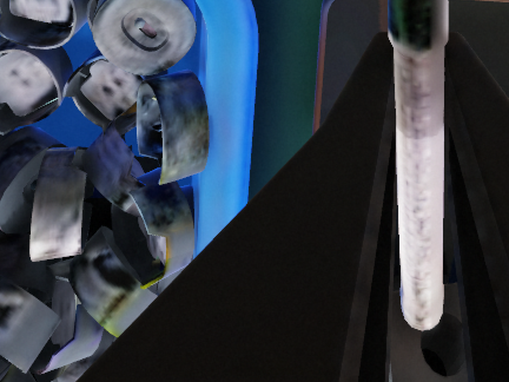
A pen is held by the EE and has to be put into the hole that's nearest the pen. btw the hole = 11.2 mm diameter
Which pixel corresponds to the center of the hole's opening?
[445, 343]
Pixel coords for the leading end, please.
[422, 309]
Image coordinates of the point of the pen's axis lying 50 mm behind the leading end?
[421, 159]
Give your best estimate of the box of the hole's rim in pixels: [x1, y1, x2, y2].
[420, 312, 469, 376]
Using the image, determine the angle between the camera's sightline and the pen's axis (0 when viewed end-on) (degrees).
25.6°
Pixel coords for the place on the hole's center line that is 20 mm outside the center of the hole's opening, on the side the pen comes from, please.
[460, 318]
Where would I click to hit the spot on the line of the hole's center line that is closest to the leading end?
[451, 332]
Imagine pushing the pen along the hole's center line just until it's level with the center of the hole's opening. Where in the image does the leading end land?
[416, 321]
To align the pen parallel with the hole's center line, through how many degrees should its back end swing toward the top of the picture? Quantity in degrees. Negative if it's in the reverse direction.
-12.5
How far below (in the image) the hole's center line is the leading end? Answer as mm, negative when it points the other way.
-3.8
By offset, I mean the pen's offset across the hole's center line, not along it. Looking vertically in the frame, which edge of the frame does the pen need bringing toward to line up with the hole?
The bottom edge
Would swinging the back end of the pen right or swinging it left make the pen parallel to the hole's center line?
right
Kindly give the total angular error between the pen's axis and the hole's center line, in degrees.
14.4°
